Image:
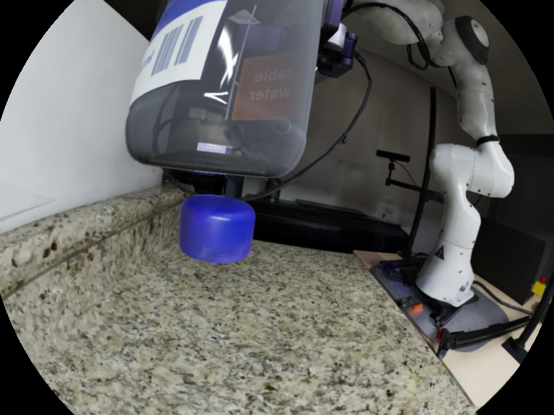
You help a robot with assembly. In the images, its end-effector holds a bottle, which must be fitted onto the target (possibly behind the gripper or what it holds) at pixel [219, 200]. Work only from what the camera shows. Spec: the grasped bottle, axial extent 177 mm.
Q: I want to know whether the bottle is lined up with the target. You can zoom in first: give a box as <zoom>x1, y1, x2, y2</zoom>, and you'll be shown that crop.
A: <zoom>0, 0, 320, 320</zoom>
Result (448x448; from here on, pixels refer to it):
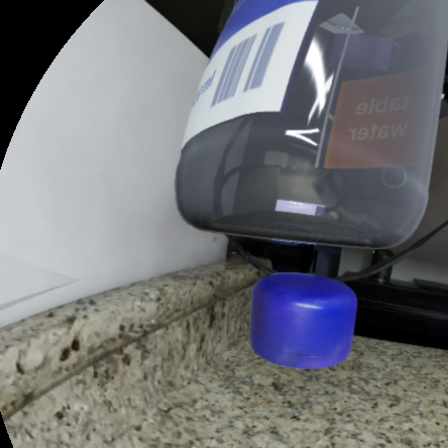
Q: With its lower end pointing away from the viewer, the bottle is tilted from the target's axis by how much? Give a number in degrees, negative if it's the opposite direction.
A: -1
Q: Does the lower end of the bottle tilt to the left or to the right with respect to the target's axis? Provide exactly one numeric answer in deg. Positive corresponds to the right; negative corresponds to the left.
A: +1
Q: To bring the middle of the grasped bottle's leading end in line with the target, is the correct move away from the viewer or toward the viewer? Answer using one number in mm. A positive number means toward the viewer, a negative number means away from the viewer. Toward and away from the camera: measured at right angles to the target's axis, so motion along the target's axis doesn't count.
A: -2
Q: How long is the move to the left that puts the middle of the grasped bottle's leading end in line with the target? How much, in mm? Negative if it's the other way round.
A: -6
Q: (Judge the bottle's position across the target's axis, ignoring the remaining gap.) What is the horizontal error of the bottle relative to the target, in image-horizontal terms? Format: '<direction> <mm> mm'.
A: left 6 mm
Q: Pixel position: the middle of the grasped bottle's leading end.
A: (291,236)
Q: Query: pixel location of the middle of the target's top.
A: (306,280)
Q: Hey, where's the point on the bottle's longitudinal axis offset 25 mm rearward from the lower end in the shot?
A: (306,146)
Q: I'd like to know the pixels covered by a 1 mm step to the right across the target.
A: 3.5
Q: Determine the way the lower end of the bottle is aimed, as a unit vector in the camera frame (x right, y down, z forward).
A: [-0.15, 0.97, 0.19]
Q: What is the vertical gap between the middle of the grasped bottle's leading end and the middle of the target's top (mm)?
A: 12
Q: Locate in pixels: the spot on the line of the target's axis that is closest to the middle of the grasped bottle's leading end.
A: (312,239)
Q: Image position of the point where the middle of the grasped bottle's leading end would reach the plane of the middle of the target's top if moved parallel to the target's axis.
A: (286,279)
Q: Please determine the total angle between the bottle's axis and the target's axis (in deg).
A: 2
